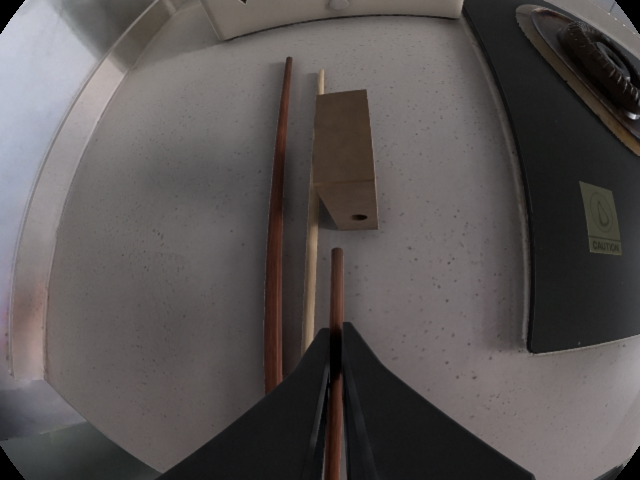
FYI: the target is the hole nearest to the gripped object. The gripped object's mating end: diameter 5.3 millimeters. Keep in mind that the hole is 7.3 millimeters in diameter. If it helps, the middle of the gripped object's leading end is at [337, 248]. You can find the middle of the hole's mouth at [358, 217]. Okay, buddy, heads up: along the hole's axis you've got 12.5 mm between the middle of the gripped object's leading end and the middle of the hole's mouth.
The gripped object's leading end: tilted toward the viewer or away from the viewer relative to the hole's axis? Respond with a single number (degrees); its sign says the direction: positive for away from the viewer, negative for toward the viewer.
0

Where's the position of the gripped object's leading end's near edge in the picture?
[336, 246]

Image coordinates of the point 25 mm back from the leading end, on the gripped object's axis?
[336, 314]

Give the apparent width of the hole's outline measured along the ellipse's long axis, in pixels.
19

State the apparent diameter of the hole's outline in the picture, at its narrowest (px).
6

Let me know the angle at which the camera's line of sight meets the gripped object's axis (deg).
77

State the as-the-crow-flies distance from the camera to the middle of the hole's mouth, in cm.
10.4 cm

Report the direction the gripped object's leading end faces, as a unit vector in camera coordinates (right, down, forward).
[0.02, -0.97, 0.26]

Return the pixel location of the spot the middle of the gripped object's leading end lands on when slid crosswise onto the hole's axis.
[358, 248]

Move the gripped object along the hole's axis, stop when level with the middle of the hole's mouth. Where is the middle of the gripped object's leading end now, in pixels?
[337, 217]

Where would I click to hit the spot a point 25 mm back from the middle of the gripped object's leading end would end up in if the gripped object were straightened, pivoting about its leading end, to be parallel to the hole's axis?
[336, 314]
